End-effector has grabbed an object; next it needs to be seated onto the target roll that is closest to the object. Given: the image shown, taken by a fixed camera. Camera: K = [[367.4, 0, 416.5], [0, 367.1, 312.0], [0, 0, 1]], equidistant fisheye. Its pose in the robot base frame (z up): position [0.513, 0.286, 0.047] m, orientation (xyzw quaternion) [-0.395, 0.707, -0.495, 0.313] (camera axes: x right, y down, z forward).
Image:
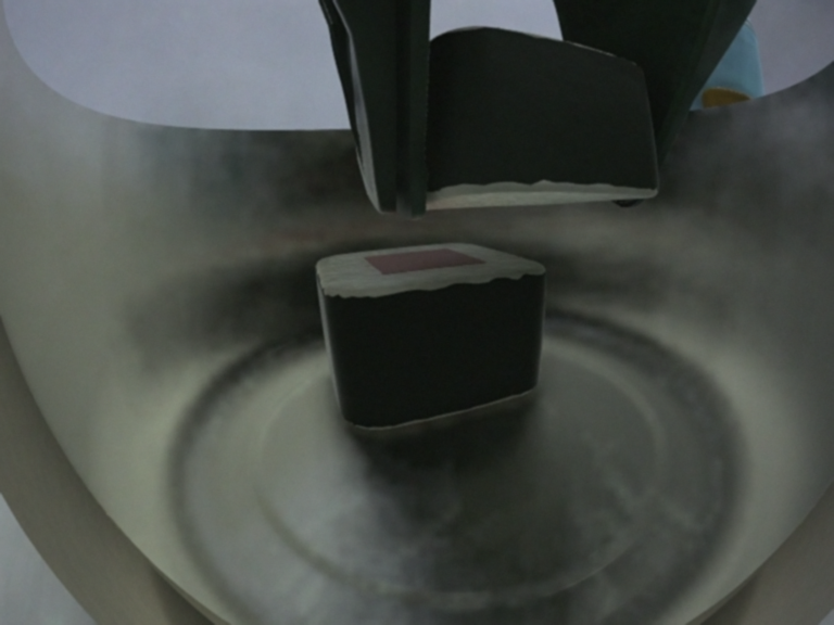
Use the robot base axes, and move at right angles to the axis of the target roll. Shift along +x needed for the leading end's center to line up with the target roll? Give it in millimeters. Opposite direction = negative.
17

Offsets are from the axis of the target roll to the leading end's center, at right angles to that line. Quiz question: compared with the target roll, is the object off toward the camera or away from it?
Toward it

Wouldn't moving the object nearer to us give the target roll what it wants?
No

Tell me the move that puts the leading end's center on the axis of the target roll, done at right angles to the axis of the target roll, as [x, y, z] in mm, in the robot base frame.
[17.0, 13.1, 0.0]

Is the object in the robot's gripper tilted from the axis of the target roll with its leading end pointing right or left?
right

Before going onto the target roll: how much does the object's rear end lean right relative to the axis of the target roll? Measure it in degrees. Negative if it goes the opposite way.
-3

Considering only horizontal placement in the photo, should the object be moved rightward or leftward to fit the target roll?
It should be moved leftward.

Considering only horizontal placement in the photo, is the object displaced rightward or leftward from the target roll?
It's displaced rightward.

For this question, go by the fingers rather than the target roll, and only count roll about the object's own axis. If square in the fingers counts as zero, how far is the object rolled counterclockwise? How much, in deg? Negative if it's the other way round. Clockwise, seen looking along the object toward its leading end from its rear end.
0

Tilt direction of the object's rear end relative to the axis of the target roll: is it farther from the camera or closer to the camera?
farther

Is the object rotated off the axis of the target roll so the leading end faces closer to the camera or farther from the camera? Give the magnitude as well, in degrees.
5° closer

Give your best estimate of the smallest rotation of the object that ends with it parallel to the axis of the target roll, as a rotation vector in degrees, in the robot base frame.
[-1, -5, 0]

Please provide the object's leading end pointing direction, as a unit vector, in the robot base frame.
[-0.09, 0.01, -1.00]

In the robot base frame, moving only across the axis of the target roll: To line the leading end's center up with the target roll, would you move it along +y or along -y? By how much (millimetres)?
13 mm +y

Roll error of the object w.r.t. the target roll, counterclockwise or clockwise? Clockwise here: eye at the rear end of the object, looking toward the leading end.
clockwise

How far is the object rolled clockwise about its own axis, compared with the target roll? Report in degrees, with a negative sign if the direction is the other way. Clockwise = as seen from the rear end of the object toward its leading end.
4

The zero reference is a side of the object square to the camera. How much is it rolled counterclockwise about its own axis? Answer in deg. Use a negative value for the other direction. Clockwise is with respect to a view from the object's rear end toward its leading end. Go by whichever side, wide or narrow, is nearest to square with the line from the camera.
30

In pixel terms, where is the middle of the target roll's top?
[417, 259]

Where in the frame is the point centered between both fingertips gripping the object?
[488, 157]

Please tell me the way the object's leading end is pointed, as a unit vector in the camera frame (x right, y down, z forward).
[0.09, 0.97, 0.23]

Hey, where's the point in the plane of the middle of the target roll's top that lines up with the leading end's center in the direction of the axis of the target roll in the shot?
[521, 262]

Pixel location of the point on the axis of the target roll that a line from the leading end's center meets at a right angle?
[414, 202]
